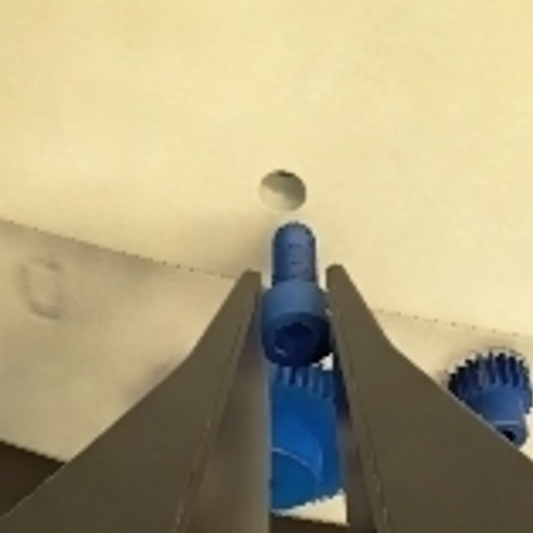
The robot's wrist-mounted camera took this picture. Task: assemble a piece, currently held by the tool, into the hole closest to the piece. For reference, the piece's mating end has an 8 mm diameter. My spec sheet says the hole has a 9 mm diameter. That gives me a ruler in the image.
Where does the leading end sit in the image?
[294, 239]
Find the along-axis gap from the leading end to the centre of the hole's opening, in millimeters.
2.6
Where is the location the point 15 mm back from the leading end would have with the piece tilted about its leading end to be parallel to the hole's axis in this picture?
[286, 290]
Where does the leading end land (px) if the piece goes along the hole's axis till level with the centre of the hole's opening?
[295, 231]
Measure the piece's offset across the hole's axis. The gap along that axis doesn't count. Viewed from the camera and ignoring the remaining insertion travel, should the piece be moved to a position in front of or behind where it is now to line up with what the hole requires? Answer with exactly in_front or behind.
in_front
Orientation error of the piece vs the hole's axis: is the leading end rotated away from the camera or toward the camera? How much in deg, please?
2 degrees away
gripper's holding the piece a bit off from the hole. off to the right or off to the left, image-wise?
to the right
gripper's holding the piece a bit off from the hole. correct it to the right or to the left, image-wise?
to the left
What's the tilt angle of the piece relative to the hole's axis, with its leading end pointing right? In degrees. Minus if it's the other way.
-6
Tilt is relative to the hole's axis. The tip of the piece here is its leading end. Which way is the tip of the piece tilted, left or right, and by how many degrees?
Left, 6 degrees
